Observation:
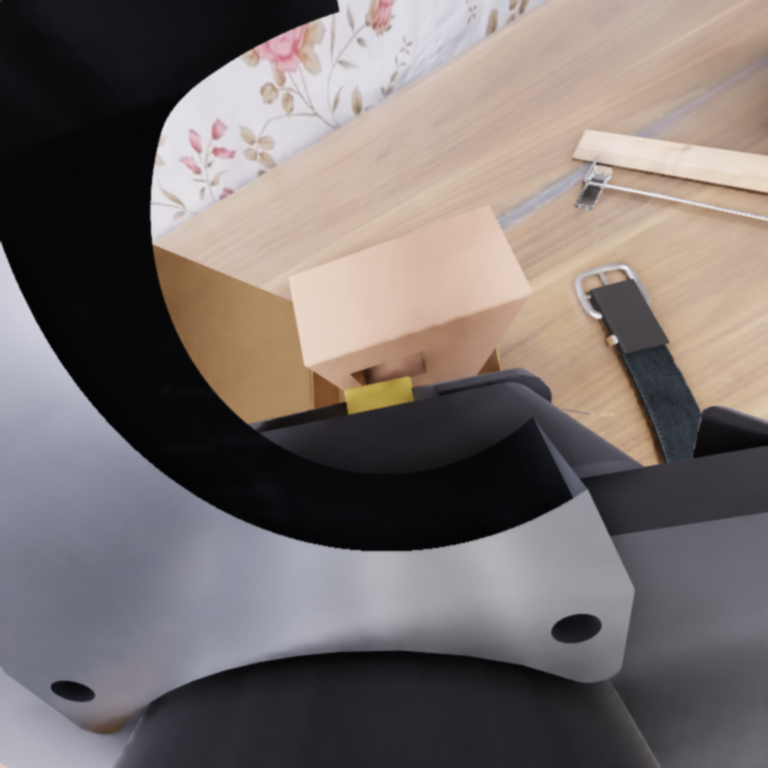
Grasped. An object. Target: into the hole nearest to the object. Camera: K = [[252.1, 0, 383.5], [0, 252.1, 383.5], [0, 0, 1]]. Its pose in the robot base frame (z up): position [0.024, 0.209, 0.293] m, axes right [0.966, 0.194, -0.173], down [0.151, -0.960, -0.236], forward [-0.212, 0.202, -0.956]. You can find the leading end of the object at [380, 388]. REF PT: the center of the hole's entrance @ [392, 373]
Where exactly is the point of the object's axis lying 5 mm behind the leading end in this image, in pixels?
[382, 398]

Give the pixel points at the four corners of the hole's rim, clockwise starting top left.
[349, 373], [425, 350], [426, 372], [367, 390]

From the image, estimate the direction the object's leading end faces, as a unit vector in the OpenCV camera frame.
[-0.19, -0.96, 0.21]

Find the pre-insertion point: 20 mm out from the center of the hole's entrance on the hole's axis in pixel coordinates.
[404, 413]

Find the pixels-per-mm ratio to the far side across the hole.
0.6

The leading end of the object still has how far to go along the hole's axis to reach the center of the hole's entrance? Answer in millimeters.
4.5 mm

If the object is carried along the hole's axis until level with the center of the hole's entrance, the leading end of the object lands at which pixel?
[378, 379]

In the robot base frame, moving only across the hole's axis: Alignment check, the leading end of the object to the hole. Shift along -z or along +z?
+z

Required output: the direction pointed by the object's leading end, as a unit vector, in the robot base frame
[-0.37, 0.93, 0.06]

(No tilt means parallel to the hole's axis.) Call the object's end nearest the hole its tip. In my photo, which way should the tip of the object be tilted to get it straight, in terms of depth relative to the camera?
Away from the camera

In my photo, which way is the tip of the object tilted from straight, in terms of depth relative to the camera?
Toward the camera

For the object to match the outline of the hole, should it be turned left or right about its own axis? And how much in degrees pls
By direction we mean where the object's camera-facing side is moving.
3° left

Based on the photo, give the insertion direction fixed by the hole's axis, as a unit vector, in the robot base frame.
[-0.44, 0.90, 0.00]

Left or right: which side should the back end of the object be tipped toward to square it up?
Right

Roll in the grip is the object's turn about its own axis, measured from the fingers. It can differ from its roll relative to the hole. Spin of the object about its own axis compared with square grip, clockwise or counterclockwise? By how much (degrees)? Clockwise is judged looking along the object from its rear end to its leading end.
0°

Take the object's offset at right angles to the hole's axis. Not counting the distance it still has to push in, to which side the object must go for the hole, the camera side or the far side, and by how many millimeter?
To the camera side, 4.4 mm.
